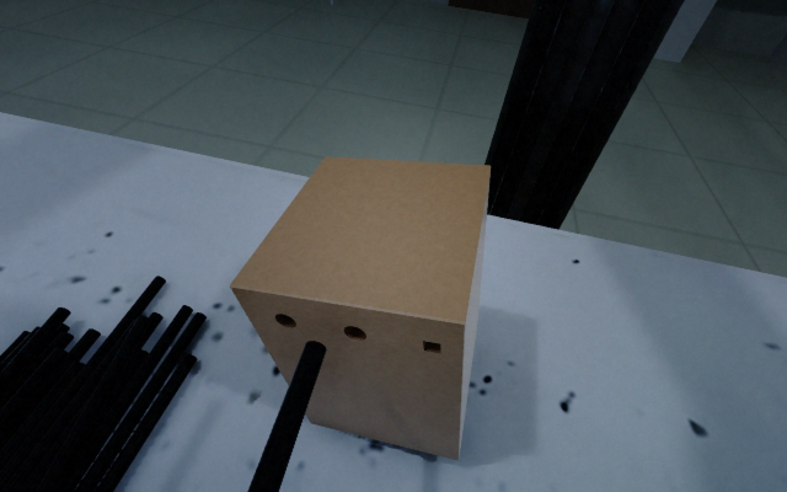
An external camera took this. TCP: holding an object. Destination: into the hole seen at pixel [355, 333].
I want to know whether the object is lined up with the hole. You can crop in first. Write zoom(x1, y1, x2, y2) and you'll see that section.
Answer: zoom(180, 242, 430, 492)
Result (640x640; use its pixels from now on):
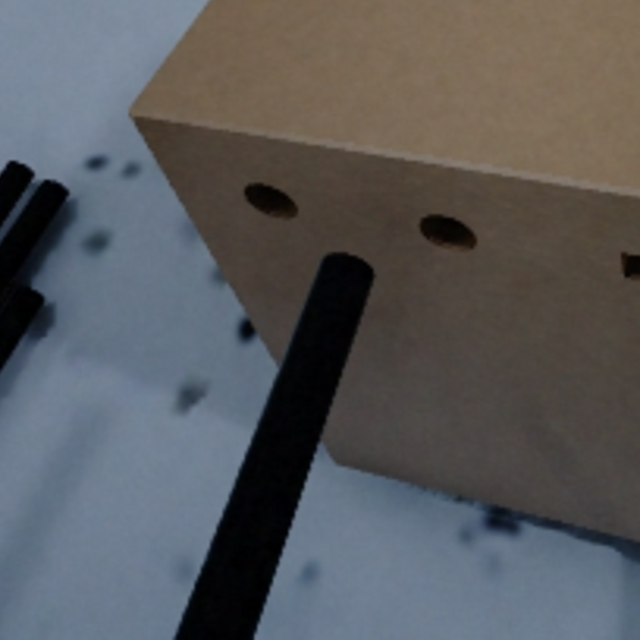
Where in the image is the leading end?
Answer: [347, 270]
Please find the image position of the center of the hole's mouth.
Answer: [447, 233]
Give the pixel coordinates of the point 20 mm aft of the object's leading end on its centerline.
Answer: [261, 509]
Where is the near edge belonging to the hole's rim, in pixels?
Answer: [454, 219]
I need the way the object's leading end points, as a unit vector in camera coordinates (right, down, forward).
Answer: [0.15, -0.63, 0.77]
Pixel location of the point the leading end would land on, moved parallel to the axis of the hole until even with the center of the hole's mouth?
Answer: [375, 210]
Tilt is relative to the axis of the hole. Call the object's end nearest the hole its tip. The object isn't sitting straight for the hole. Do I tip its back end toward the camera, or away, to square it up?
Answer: Away
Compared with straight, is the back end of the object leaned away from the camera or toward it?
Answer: Toward the camera
